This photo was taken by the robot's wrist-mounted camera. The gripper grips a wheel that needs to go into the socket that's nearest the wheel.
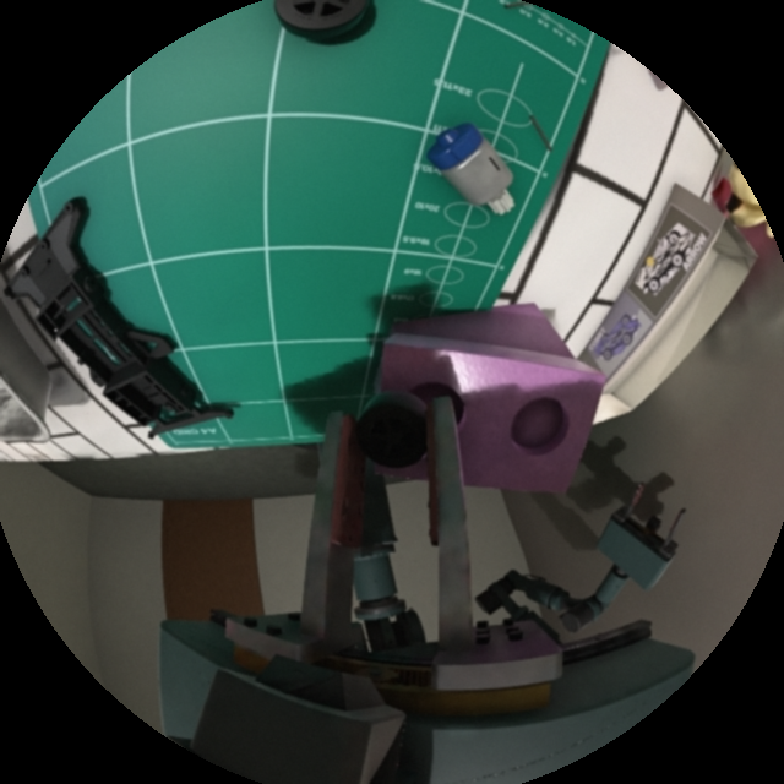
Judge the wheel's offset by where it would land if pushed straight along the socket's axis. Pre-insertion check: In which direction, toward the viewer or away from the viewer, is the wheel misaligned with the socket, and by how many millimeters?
Toward the viewer, 0.9 mm
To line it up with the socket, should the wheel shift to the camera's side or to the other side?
the other side
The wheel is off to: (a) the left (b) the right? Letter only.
a
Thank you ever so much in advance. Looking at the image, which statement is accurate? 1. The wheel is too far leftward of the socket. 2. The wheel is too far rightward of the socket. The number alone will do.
1
